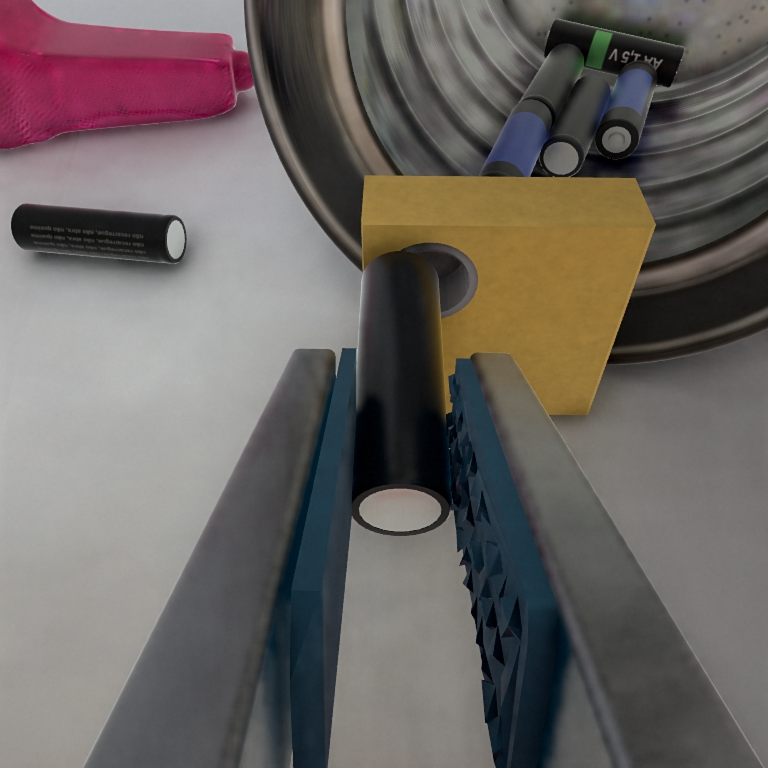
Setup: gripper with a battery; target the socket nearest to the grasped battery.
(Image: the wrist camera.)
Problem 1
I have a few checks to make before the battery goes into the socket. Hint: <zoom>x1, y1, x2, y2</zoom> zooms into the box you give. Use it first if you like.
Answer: <zoom>200, 140, 540, 480</zoom>
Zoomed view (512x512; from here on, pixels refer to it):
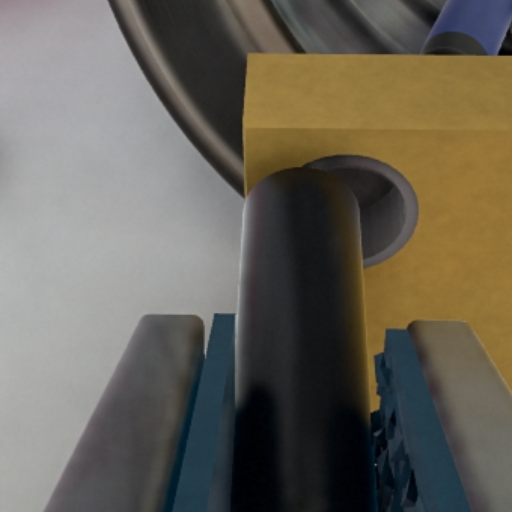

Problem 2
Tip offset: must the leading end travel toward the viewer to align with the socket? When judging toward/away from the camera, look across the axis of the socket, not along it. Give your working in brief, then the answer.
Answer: Leading end at (301, 204), socket at (343, 216)
Gap along the axis ≈ 1.0 mm
Pushed straight in, it lands at (301, 199)
Its miss has a component of 17.8 px toward the viewer
Scale that way ≈ 6.31 px/mm
Offset = 17.8 / 6.31 = 2.8 mm
Answer: No
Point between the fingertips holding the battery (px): (302, 412)
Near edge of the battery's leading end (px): (299, 159)
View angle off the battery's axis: 39 degrees
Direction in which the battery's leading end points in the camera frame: [0.02, -0.74, 0.67]
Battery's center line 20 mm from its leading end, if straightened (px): (300, 318)
